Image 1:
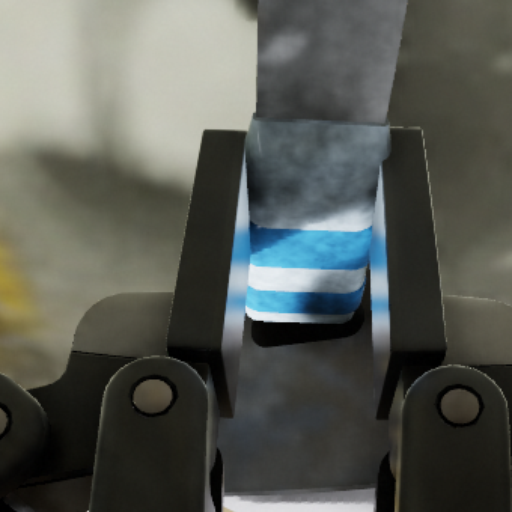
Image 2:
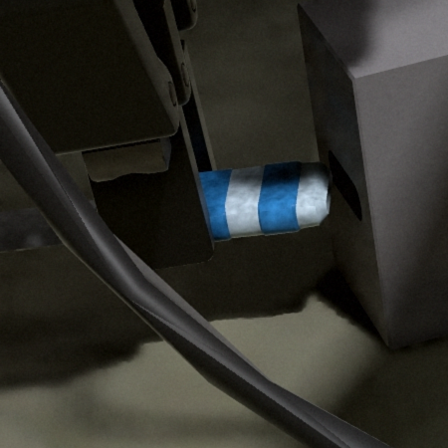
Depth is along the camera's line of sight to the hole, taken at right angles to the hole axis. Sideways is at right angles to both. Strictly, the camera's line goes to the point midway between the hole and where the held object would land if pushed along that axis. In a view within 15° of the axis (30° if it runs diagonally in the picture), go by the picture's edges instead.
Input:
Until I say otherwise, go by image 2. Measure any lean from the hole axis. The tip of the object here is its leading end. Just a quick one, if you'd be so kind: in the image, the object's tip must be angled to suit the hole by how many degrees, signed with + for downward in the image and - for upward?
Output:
-8°

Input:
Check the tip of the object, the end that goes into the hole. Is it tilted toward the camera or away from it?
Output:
Toward the camera
